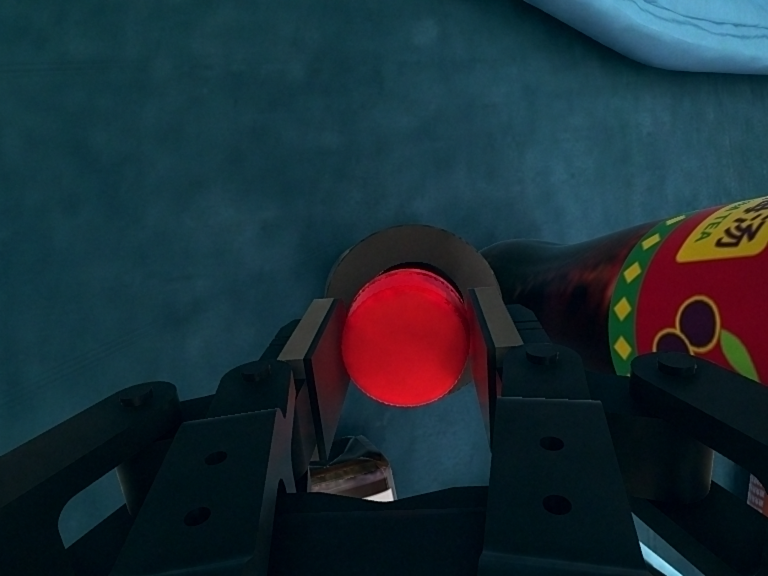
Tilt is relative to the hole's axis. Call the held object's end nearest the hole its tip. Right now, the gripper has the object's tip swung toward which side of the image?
Left

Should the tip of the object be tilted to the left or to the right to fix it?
The tip should be tilted to the right.

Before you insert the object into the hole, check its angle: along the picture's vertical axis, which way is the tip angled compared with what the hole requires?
Up

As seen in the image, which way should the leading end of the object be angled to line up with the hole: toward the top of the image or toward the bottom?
bottom

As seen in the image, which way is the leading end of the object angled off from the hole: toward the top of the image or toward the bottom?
top
